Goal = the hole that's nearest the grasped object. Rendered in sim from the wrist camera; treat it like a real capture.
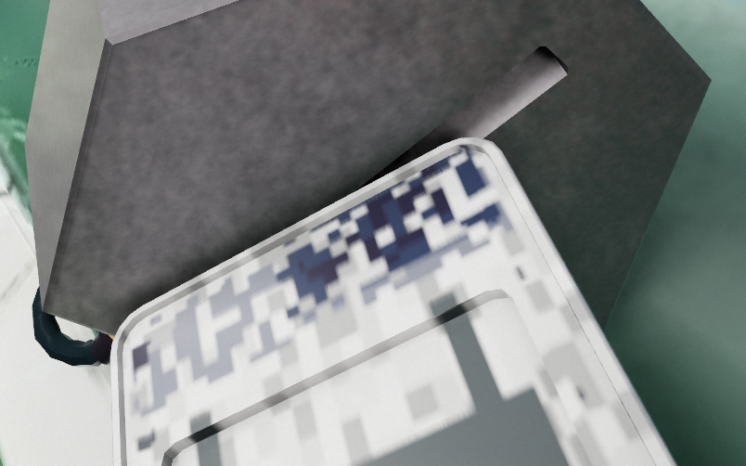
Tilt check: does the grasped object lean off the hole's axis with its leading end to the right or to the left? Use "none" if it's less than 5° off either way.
none

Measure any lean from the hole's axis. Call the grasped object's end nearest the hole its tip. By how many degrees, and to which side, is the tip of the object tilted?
3° to the right

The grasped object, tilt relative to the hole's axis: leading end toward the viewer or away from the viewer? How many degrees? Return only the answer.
away, 9°

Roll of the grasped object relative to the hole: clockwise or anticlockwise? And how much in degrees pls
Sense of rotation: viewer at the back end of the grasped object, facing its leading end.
clockwise, 13°

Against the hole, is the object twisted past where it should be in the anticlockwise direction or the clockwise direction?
clockwise
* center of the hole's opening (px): (373, 199)
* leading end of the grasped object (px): (294, 237)
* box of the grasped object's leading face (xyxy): [124, 132, 478, 329]
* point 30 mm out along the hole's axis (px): (434, 335)
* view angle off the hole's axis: 53°
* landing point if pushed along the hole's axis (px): (289, 222)
